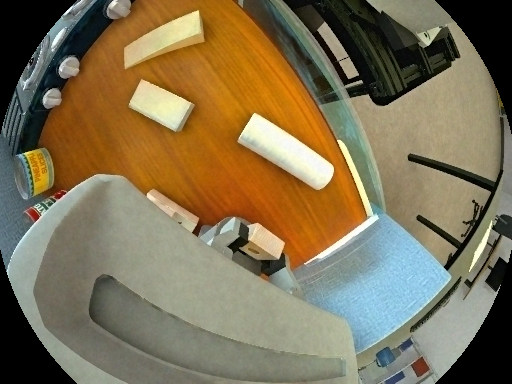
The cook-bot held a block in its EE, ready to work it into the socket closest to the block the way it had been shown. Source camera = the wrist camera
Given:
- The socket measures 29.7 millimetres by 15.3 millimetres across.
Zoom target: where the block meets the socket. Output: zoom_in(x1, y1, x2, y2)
zoom_in(200, 190, 300, 290)
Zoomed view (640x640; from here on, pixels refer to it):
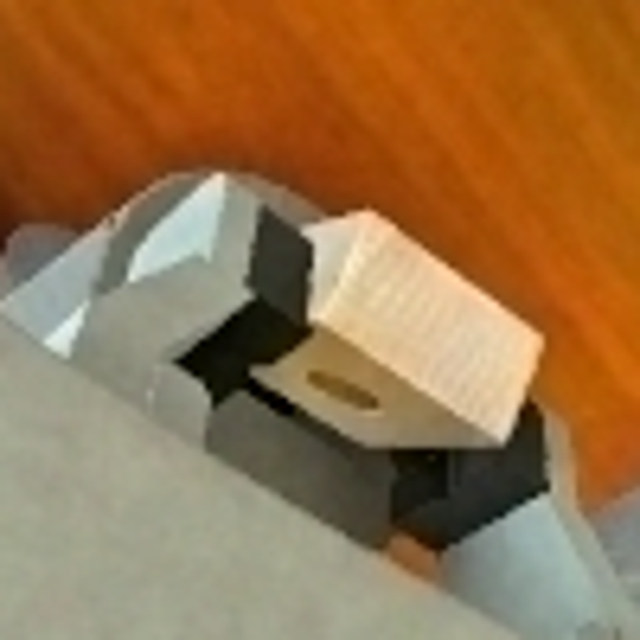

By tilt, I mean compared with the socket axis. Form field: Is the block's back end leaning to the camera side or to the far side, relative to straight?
The back end leans 17° to the camera side.

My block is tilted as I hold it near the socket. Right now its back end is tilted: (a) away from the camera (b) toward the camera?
b

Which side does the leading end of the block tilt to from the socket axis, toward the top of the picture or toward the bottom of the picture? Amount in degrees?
up, 12 degrees

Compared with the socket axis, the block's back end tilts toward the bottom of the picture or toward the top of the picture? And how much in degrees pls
down, 12 degrees

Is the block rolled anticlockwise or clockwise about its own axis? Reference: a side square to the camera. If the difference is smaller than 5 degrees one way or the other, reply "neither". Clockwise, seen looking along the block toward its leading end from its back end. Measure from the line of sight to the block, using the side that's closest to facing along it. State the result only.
clockwise

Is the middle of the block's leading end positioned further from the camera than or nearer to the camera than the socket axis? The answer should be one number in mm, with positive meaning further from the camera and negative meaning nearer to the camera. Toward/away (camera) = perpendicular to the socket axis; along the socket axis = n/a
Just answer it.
-2.1
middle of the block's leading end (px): (302, 347)
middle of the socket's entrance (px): (281, 362)
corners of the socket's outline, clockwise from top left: (211, 260), (369, 373), (351, 460), (180, 348)
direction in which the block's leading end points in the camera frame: [-0.56, 0.29, 0.78]
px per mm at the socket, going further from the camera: 5.1
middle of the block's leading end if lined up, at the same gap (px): (313, 344)
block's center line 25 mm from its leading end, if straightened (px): (438, 271)
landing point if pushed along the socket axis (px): (270, 365)
